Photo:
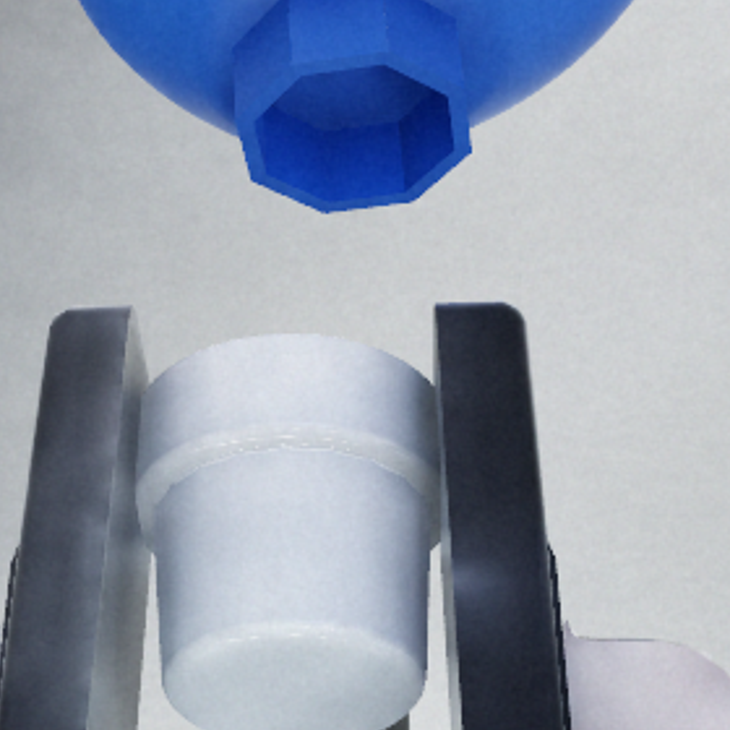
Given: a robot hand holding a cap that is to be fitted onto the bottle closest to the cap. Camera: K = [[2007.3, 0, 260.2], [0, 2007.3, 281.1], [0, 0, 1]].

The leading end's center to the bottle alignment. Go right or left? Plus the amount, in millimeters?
right, 6 mm
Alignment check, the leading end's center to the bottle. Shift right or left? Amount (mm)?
right, 6 mm
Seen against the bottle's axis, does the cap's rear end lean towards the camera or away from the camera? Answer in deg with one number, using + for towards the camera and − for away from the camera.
1
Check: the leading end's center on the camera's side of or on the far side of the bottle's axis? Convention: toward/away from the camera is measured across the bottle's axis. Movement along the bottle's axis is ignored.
far side
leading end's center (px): [290, 423]
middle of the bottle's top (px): [354, 137]
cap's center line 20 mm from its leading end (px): [295, 649]
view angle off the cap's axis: 56 deg
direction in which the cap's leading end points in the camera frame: [-0.01, -0.79, 0.62]
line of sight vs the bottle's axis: 48 deg
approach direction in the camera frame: [-0.02, -0.79, 0.61]
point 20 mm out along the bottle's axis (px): [367, 336]
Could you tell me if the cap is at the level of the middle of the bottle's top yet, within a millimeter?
no
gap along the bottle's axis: 20 mm
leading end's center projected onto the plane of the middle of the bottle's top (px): [283, 227]
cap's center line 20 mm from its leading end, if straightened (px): [298, 650]
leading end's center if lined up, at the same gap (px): [367, 337]
